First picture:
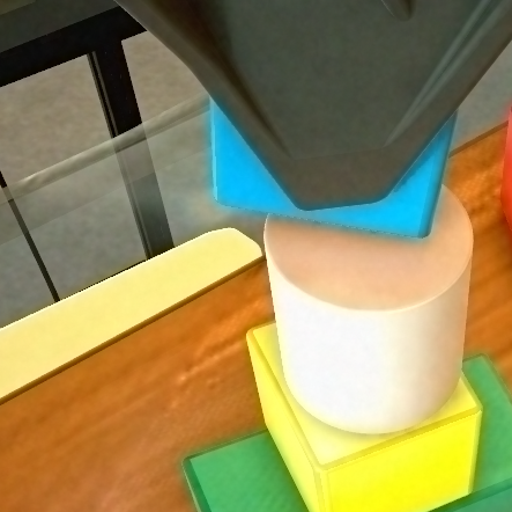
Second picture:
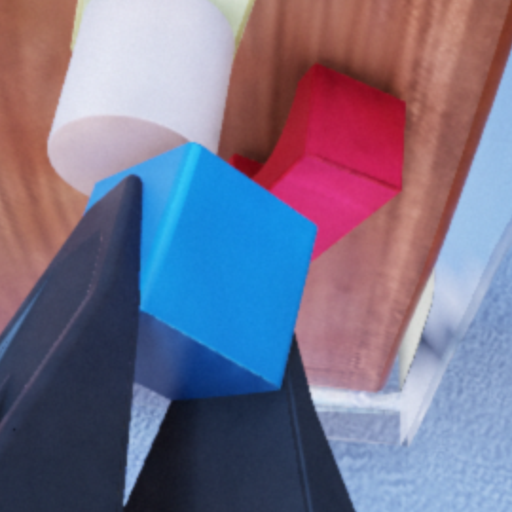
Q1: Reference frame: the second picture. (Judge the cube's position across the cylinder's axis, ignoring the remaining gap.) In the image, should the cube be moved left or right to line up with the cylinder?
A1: Left
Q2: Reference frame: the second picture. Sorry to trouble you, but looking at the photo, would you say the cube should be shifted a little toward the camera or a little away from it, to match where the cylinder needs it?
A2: toward
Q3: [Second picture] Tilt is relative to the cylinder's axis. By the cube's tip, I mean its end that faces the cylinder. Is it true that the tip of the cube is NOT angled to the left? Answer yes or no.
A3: yes
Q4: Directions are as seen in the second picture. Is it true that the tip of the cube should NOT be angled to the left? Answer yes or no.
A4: no
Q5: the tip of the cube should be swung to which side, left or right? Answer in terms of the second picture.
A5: left
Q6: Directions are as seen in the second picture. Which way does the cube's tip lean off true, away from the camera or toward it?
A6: Toward
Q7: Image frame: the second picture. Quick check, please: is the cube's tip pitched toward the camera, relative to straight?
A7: Yes
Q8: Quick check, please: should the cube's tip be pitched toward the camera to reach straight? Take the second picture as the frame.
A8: No
